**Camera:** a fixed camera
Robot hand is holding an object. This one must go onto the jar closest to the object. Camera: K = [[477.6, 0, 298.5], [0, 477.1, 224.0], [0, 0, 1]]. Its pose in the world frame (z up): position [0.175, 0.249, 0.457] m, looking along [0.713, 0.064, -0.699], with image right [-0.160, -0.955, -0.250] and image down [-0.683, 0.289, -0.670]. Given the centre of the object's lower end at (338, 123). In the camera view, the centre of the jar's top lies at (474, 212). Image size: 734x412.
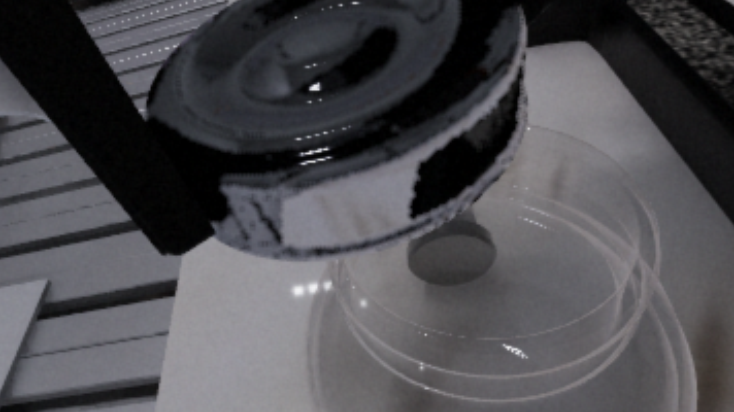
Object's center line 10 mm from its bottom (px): (322, 67)
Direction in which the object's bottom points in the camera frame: [0.29, 0.63, 0.72]

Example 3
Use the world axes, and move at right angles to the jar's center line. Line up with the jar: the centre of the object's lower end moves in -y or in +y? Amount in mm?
-y, 16 mm

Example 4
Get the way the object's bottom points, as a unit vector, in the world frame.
[0.04, -0.04, -1.00]

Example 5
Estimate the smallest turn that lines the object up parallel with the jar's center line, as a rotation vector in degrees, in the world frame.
[3, 2, 0]

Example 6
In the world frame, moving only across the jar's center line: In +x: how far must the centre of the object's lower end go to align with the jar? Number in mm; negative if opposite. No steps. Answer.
-13

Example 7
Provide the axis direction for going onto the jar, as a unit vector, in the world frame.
[0.00, 0.00, -1.00]

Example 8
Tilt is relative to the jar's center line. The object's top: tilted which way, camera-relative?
Toward the camera.

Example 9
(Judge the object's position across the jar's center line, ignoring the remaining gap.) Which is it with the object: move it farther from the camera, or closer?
Move it closer to the camera, 8 mm.
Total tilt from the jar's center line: 3°
